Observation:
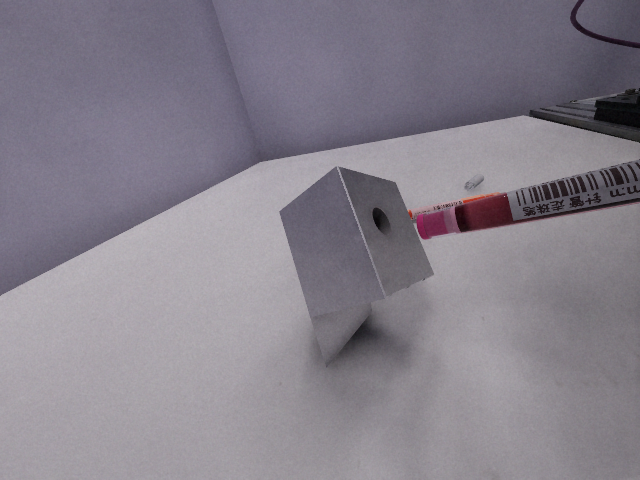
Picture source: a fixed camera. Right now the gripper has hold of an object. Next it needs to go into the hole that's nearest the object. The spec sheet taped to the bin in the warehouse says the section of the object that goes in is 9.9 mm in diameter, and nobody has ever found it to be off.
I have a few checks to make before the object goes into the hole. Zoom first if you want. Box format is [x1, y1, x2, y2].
[290, 110, 530, 350]
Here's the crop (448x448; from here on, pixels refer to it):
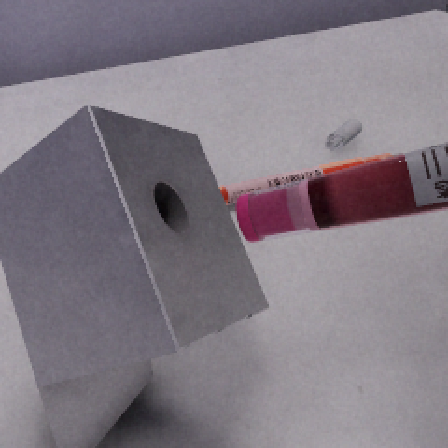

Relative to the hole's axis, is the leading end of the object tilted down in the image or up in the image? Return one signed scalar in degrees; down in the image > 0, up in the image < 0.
-12

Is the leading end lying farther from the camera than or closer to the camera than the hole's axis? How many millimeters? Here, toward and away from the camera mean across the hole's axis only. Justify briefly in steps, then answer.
Leading end at (243, 219), hole at (171, 207)
Gap along the axis ≈ 11.1 mm
Pushed straight in, it lands at (195, 239)
Its miss has a component of 7.3 px farther from the camera
Scale that way ≈ 2.05 px/mm
Offset = 7.3 / 2.05 = 3.6 mm
So: farther, 3.6 mm
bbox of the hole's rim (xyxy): [153, 182, 188, 233]
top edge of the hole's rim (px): (159, 182)
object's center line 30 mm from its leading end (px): (435, 179)
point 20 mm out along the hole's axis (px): (262, 162)
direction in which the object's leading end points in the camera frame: [-0.76, 0.18, 0.63]
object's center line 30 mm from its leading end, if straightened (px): (421, 143)
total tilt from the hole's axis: 12 deg
